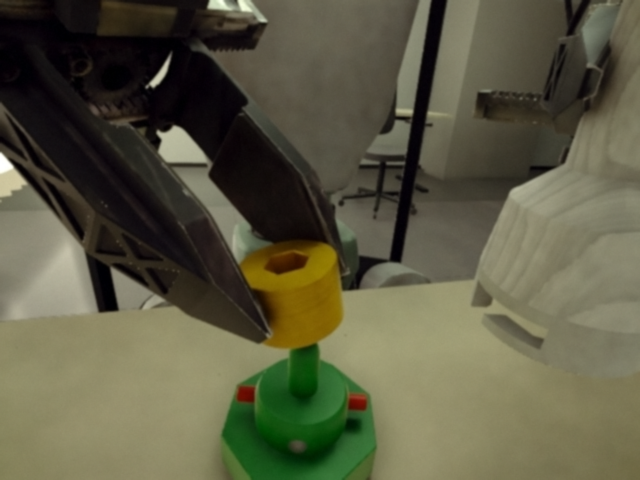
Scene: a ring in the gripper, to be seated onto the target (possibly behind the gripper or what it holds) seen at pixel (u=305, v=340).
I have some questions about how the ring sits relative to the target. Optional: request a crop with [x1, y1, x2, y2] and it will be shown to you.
[240, 230, 370, 360]
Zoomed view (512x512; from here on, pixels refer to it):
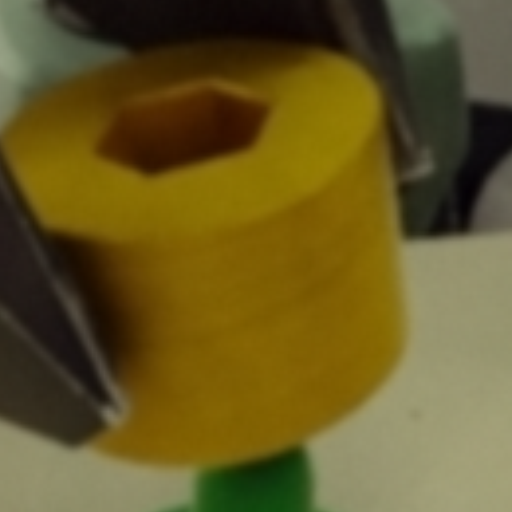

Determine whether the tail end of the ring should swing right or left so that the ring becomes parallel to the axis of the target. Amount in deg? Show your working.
Bottom at (224, 338)
10 mm back along its center line: (200, 216)
If it were straight, that would be at (230, 214)
The difference has a component of 29.5 px left
At about 15.06 px/mm, that's 29.5 / 15.06 = 2.0 mm
Its tail end leans asin(2.0 / 10) = 12° that way, so its bottom points right
=> right, 12°

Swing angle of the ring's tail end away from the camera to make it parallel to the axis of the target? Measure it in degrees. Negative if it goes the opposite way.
1

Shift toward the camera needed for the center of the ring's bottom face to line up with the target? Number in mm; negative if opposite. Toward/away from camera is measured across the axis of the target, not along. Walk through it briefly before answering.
Bottom at (224, 338), target at (257, 436)
Gap along the axis ≈ 7.2 mm
Pushed straight on, it lands at (221, 421)
Its miss has a component of 13.6 px away from the camera
Scale that way ≈ 9.31 px/mm
Offset = 13.6 / 9.31 = 1.5 mm
=> 1.5
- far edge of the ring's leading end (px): (231, 236)
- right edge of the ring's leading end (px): (410, 316)
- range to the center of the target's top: 10.1 cm
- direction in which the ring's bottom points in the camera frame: [0.13, 0.90, 0.41]
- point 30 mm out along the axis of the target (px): (279, 49)
